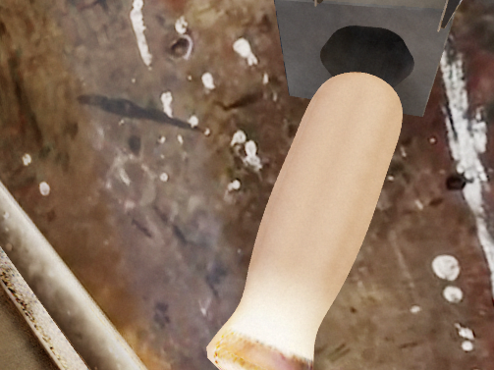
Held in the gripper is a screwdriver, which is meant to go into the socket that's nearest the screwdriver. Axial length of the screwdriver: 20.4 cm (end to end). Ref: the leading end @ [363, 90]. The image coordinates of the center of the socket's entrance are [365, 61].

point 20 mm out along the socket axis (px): [350, 105]
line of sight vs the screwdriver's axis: 54°
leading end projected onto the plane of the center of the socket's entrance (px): [373, 59]
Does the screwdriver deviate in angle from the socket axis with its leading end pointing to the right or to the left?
right
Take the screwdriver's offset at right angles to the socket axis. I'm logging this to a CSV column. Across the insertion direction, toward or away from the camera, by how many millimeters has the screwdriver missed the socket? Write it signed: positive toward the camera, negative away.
1.6
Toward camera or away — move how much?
1.6 mm away from the camera.
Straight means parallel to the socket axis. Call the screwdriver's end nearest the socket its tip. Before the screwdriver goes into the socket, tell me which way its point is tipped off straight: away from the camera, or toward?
Toward
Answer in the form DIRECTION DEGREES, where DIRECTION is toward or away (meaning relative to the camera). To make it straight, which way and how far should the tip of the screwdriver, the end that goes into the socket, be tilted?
away 2
